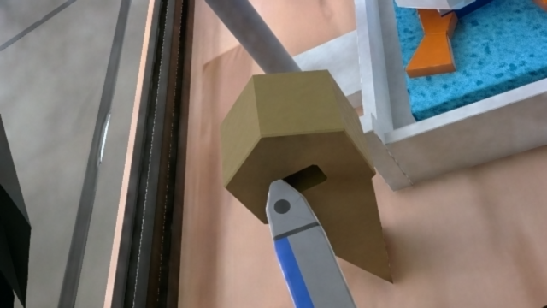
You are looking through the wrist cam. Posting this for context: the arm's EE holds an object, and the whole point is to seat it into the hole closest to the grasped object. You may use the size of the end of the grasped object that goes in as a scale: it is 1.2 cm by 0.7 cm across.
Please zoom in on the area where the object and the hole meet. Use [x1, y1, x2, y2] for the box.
[130, 68, 370, 308]
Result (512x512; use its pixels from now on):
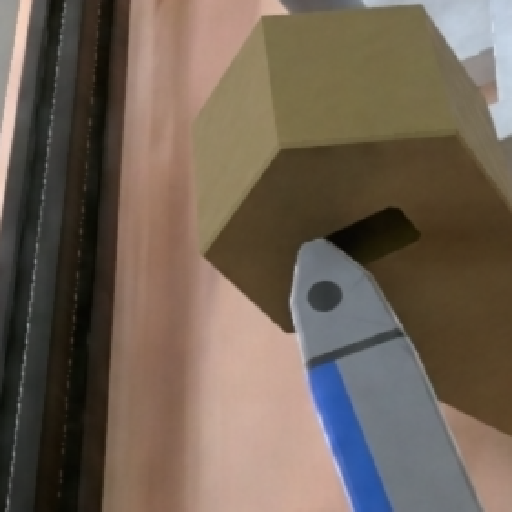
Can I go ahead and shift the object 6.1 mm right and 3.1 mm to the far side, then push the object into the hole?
No. Swing the object's back end 11° left and 8° to the near side, pivoting on its leading end. Turn it 21° counterclockwise, as seen from its back end. Then make that move, and slide it straight in.
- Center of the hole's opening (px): (364, 242)
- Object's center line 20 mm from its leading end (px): (371, 397)
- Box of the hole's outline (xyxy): [303, 203, 424, 278]
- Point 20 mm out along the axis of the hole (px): (389, 377)
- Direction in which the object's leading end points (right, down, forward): [-0.31, -0.76, 0.57]
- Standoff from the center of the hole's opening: 3.0 mm
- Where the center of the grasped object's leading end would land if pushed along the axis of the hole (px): (311, 234)
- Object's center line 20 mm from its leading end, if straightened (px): (335, 393)
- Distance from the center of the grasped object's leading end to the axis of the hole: 6.9 mm
